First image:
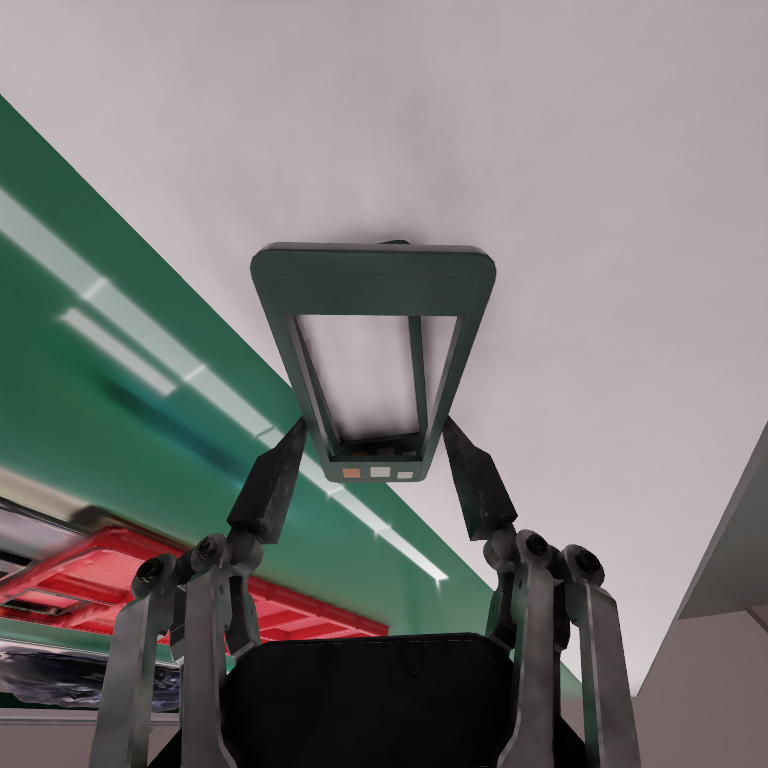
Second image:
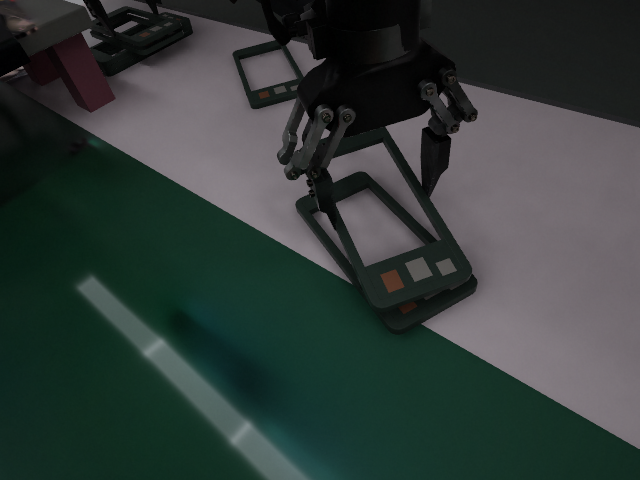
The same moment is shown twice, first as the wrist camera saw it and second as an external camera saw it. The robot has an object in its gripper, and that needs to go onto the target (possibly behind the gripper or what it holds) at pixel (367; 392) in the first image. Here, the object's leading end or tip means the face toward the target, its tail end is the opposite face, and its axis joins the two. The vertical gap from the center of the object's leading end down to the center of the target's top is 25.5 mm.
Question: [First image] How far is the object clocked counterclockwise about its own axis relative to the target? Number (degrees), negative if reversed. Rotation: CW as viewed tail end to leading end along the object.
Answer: -9.7

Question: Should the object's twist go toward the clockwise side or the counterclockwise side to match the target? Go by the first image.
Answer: counterclockwise

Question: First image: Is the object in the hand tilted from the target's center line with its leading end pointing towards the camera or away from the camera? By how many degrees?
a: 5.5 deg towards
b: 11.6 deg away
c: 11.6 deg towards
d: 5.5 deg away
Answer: c

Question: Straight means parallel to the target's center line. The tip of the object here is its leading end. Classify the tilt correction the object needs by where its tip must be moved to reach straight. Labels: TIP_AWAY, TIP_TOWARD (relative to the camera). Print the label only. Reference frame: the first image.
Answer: TIP_AWAY

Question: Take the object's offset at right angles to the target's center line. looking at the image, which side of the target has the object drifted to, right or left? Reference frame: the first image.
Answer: right

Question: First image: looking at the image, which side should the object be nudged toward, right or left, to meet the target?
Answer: left

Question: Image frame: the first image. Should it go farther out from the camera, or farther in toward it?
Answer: Farther out from the camera, 6.2 mm.

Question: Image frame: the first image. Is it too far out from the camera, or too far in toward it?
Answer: Too far in toward the camera, 6.2 mm.

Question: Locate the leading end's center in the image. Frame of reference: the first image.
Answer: (376, 410)

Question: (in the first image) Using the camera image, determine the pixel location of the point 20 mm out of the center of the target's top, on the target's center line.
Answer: (366, 412)

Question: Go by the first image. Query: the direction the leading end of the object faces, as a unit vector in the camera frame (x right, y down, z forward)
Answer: [-0.01, -0.71, 0.70]

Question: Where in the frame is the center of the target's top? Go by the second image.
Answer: (376, 236)

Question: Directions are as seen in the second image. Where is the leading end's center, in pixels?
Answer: (378, 207)

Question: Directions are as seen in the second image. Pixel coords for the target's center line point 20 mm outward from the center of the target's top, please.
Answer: (374, 219)

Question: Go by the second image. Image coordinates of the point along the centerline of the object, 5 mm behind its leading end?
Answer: (378, 204)

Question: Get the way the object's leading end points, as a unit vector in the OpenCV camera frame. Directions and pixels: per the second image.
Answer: [0.08, 0.52, 0.85]

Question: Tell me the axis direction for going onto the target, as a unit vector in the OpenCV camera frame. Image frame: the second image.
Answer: [0.14, 0.67, 0.73]

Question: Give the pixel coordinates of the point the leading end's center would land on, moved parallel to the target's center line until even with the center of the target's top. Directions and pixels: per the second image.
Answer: (379, 229)

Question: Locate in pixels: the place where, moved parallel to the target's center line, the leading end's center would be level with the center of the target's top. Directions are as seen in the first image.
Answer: (376, 384)
